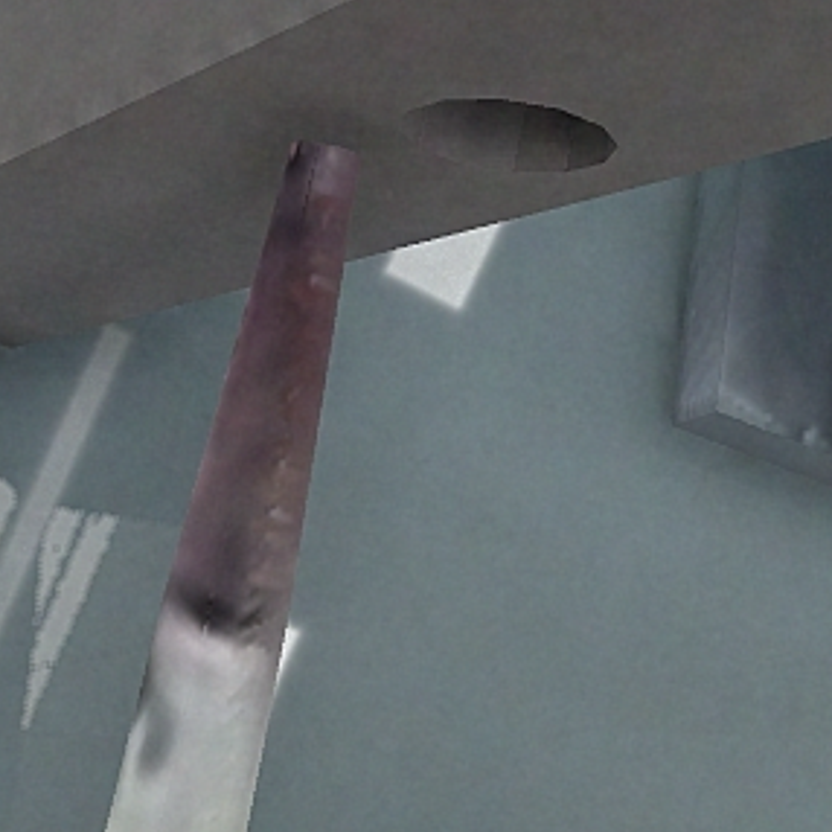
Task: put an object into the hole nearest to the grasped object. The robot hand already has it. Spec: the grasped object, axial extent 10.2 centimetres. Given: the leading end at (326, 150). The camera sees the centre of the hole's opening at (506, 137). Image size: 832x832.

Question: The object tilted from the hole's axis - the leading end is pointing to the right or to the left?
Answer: Right

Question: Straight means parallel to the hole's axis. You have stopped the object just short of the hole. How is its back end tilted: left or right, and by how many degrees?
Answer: Left, 2°

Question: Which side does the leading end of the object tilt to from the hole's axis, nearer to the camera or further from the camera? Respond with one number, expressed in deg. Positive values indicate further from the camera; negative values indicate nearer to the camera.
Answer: -8

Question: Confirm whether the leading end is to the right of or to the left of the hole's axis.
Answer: Left

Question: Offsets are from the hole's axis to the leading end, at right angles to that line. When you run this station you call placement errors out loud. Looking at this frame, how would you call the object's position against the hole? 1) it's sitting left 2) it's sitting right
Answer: 1

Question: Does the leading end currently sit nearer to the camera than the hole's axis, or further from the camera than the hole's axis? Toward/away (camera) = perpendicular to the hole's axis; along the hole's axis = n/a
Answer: Further
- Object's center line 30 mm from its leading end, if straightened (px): (222, 695)
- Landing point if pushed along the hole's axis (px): (331, 124)
